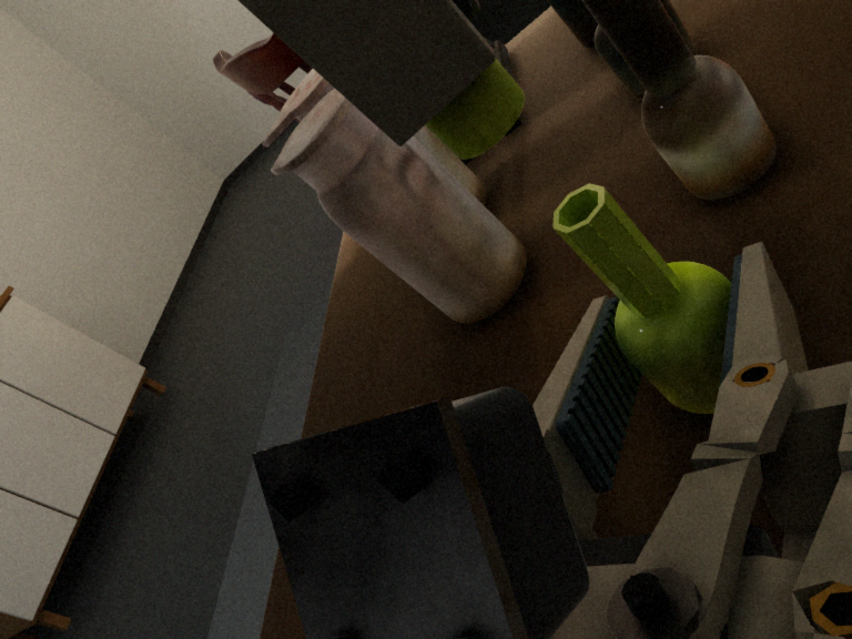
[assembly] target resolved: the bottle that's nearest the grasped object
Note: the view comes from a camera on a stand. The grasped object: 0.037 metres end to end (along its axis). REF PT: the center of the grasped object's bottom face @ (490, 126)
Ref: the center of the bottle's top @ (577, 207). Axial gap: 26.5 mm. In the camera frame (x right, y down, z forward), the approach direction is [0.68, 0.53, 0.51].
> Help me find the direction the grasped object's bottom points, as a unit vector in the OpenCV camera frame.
[0.69, 0.54, 0.49]
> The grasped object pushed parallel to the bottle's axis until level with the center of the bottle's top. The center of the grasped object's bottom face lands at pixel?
(571, 214)
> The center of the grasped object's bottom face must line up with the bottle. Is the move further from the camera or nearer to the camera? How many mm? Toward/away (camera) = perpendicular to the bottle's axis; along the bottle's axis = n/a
0 mm
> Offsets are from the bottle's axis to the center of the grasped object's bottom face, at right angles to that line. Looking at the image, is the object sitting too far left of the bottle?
Yes
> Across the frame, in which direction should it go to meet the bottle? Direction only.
right
